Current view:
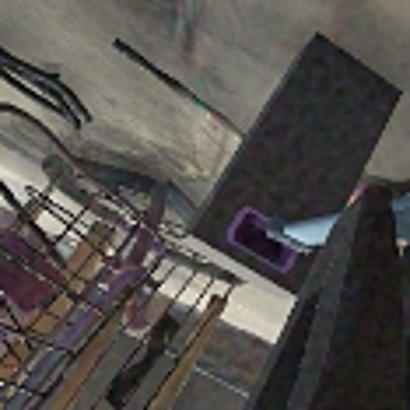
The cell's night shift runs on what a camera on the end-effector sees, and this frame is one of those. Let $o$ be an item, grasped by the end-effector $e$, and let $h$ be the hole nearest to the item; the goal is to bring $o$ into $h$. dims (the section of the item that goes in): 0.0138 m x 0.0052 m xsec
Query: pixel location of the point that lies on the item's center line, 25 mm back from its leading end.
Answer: (309, 232)
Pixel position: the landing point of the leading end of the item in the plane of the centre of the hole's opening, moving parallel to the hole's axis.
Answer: (271, 239)
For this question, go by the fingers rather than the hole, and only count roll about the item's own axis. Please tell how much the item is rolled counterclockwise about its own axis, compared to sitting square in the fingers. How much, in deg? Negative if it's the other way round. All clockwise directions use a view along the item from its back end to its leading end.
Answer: -6.5
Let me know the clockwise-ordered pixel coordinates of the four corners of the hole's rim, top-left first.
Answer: (247, 209), (298, 240), (283, 269), (230, 238)
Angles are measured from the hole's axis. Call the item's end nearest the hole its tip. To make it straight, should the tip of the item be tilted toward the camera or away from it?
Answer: The tip should be tilted 6.4° toward the camera.
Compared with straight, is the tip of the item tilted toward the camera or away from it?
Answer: The tip is tilted 6.4° away from the camera.
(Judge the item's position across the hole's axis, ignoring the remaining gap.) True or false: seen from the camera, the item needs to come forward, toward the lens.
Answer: True
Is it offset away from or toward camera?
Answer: Away
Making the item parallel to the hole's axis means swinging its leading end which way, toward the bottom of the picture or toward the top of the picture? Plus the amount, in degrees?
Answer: down, 2.2 degrees
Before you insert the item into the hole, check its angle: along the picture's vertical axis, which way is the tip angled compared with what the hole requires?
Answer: Up
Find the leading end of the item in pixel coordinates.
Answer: (286, 234)
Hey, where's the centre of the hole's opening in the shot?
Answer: (265, 239)
